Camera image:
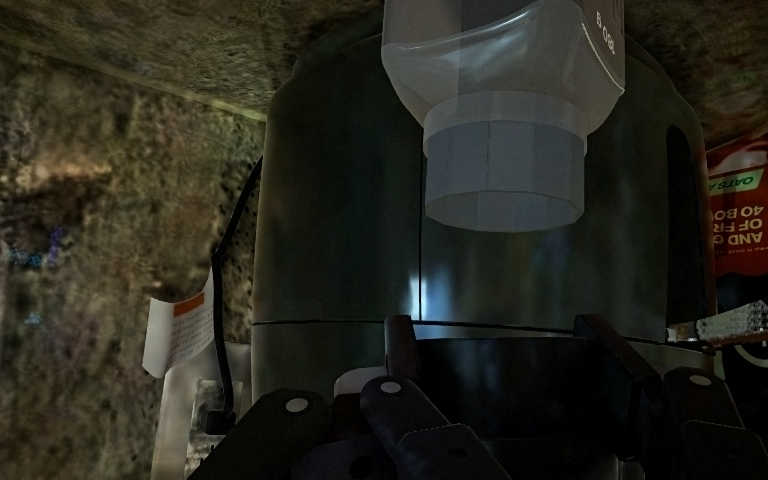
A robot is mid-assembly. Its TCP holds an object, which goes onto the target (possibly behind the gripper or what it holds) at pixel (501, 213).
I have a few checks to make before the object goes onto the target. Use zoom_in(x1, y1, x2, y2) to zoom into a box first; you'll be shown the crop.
zoom_in(320, 60, 740, 480)
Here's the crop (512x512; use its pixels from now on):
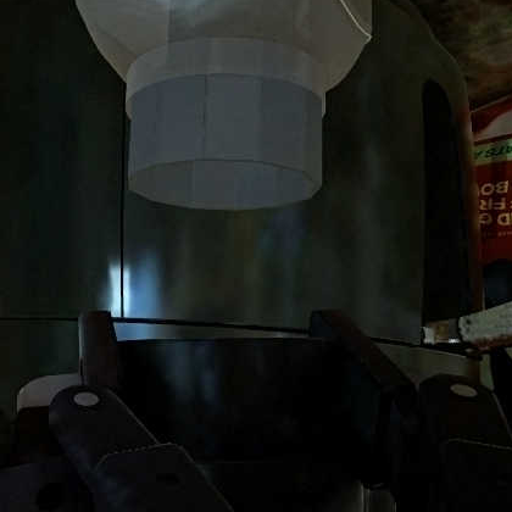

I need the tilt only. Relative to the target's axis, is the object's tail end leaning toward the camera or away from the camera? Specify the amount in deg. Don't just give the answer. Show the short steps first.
Leading end at (216, 340)
30 mm back along its center line: (224, 486)
If it were straight, that would be at (212, 486)
The difference has a component of 0.4 px away from the camera
At about 0.6 px/mm, that's 0.4 / 0.6 = 0.7 mm
Its tail end leans asin(0.7 / 30) = 1° that way, so its leading end points toward the camera
Answer: Away, 1°

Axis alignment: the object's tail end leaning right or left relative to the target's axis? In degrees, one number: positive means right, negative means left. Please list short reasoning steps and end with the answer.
Leading end at (216, 340)
30 mm back along its center line: (224, 486)
If it were straight, that would be at (212, 486)
The difference has a component of 12.6 px right
At about 4.94 px/mm, that's 12.6 / 4.94 = 2.6 mm
Its tail end leans asin(2.6 / 30) = 5° that way, so its leading end points left
Answer: 5

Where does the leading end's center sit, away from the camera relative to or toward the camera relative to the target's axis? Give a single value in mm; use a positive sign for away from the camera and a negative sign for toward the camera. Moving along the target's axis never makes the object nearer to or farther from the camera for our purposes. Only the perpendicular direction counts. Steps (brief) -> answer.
Leading end at (216, 340), target at (220, 187)
Gap along the axis ≈ 32.0 mm
Pushed straight on, it lands at (221, 196)
Its miss has a component of 9.4 px away from the camera
Scale that way ≈ 1.19 px/mm
Offset = 9.4 / 1.19 = 7.9 mm
Answer: 7.9

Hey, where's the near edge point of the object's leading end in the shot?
(217, 334)

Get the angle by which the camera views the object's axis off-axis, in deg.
88°

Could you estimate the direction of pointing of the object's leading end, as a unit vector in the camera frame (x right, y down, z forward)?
[-0.02, -0.98, 0.21]

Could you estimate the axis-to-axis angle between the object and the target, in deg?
5°
